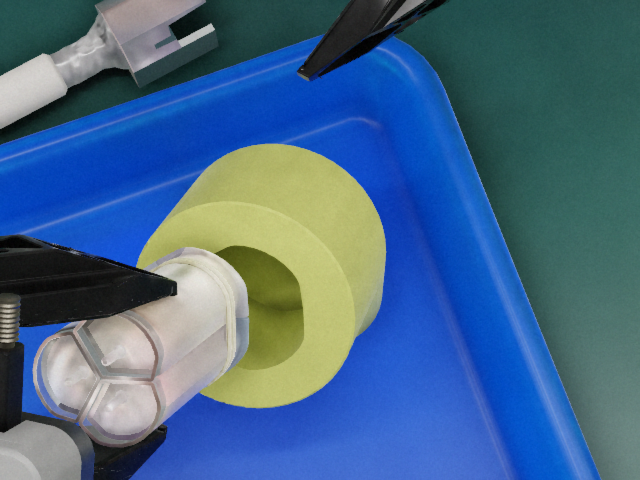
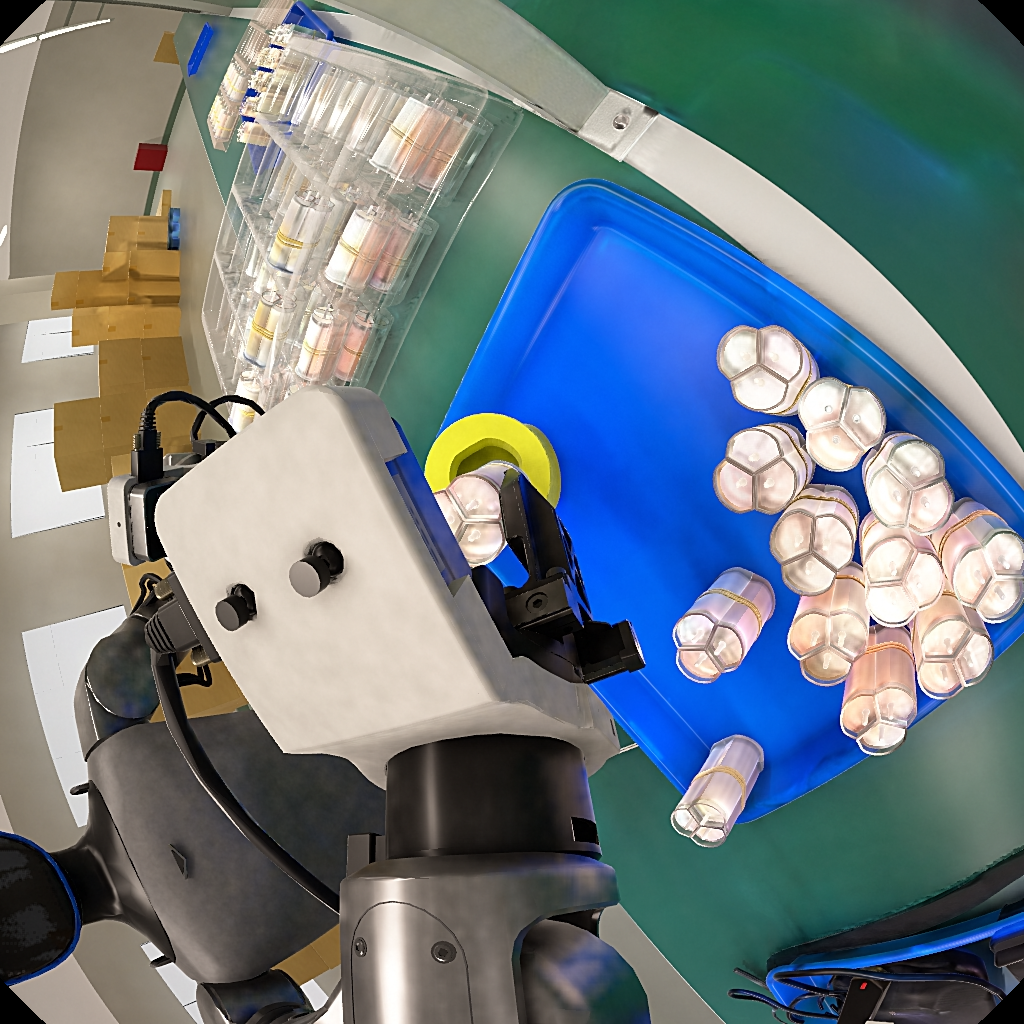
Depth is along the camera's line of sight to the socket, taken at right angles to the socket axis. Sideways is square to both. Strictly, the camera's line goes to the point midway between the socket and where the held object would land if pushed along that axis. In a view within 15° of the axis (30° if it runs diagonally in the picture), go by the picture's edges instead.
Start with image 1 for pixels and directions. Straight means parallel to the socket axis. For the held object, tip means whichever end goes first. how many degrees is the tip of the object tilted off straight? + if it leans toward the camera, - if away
-10°
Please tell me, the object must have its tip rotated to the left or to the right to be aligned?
To the left.
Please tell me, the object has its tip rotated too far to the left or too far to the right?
Too far to the right.
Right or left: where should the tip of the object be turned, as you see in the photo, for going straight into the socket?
left
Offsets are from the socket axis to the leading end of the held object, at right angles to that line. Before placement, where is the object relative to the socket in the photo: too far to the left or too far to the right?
It's too far to the left.
